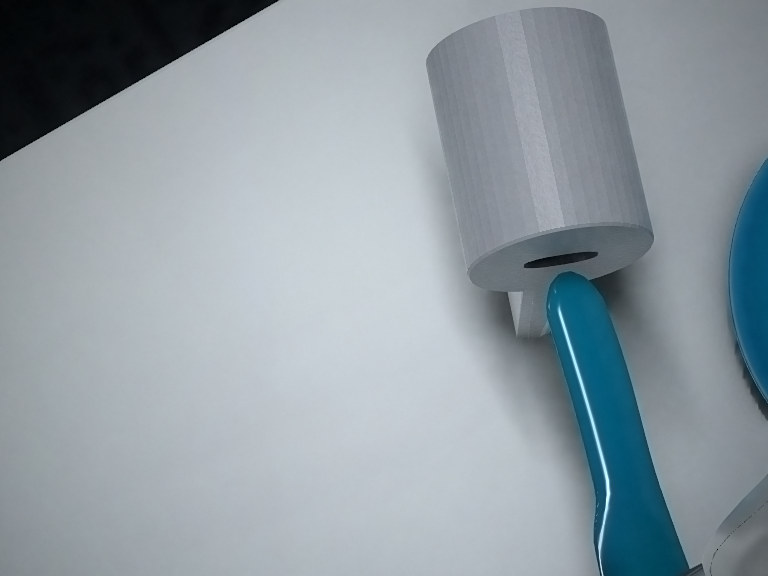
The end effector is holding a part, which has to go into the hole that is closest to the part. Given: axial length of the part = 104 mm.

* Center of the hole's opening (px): [561, 259]
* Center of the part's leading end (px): [565, 273]
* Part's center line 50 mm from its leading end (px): [634, 513]
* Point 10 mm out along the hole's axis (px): [571, 308]
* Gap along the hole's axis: 3.0 mm
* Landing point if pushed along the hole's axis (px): [562, 259]
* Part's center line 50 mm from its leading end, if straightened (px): [617, 523]
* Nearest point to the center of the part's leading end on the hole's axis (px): [564, 274]
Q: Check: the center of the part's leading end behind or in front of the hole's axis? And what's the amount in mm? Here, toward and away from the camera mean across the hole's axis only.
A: In front, 0.3 mm
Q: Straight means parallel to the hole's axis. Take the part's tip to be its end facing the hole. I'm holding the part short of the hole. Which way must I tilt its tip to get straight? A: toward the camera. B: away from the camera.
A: A
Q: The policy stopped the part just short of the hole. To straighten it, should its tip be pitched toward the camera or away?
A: Its tip should be pitched toward the camera.
